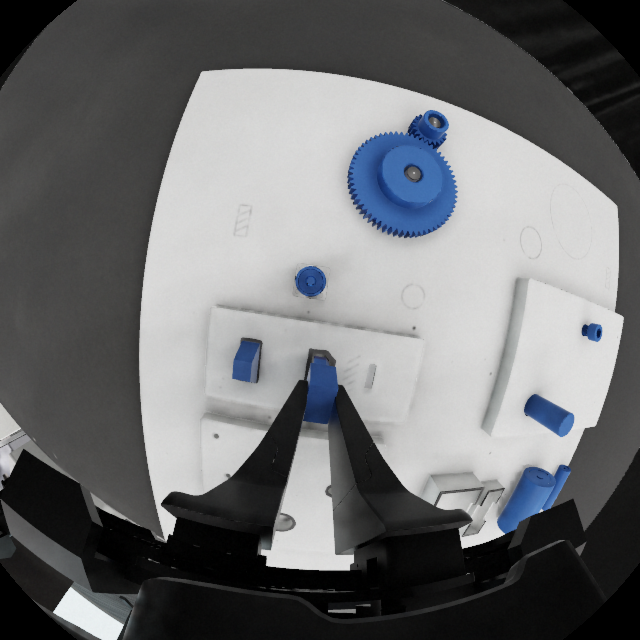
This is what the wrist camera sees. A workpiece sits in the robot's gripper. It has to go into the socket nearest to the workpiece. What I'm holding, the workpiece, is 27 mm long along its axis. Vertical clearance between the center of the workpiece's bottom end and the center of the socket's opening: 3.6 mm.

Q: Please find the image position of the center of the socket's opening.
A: (319,371)

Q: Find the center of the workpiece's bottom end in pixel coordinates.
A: (318,370)

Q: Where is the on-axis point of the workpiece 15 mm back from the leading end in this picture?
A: (318,388)

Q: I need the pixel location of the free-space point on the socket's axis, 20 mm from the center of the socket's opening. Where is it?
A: (320,384)

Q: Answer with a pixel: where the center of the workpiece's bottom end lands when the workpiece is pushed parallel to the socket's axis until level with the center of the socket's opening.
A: (318,368)

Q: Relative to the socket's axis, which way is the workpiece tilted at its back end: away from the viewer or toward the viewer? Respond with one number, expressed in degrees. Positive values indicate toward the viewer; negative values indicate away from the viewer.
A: -17

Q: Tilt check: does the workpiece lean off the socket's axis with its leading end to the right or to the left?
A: Right

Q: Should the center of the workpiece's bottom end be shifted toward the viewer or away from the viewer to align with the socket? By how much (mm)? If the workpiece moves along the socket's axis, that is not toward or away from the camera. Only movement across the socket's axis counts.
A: 1.6 mm away

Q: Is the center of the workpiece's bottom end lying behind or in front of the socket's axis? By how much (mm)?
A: 1.6 mm in front
